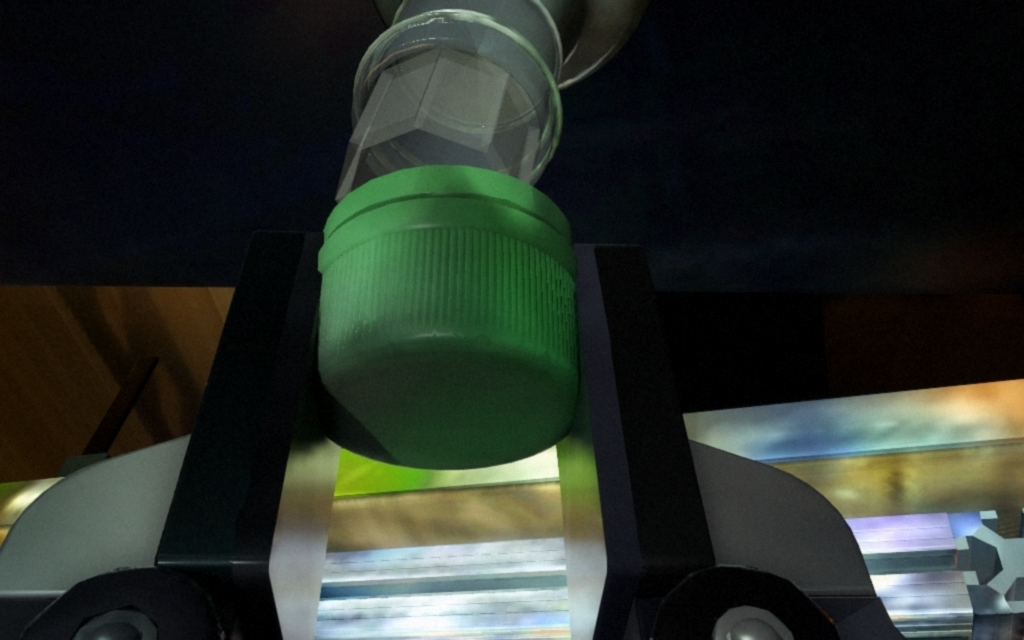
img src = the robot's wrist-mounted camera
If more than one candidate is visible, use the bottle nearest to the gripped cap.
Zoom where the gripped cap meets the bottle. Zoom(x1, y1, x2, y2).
zoom(190, 0, 680, 490)
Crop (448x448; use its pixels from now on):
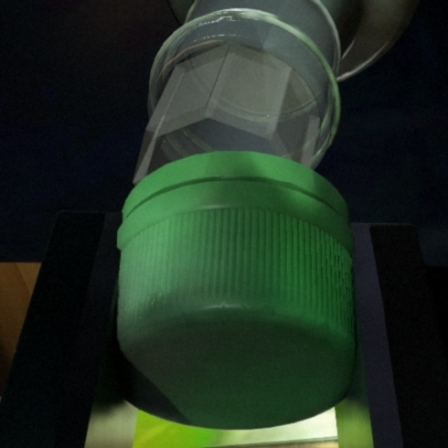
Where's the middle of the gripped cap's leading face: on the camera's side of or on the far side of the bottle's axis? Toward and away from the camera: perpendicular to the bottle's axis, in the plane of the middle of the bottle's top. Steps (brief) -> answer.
Leading end at [237, 229], bottle at [218, 184]
Gap along the axis ≈ 8.2 mm
Pushed straight on, it lands at [249, 185]
Its miss has a component of 8.5 px towards the camera
Scale that way ≈ 6.81 px/mm
Offset = 8.5 / 6.81 = 1.2 mm
Answer: Camera's side
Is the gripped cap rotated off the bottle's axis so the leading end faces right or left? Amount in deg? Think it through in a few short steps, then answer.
Leading end at [237, 229]
10 mm back along its center line: [236, 306]
If it were straight, that would be at [219, 291]
The difference has a component of 20.1 px right
At about 9.87 px/mm, that's 20.1 / 9.87 = 2.0 mm
Its rear end leans asin(2.0 / 10) = 12° that way, so its leading end points left
Answer: 12° left
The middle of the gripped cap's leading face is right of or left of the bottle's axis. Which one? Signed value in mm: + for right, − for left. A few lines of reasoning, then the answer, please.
Leading end at [237, 229], bottle at [218, 184]
Gap along the axis ≈ 8.2 mm
Pushed straight on, it lands at [249, 185]
Its miss has a component of 29.9 px right
Scale that way ≈ 8.61 px/mm
Offset = 29.9 / 8.61 = 3.5 mm
Answer: +3.5
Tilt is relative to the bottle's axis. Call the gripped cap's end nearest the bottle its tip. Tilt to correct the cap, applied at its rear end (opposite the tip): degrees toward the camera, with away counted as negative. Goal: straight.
10°
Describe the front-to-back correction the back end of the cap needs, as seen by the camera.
Leaning toward the camera
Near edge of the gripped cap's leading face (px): [267, 152]
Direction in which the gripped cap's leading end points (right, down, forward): [-0.03, -0.83, 0.55]
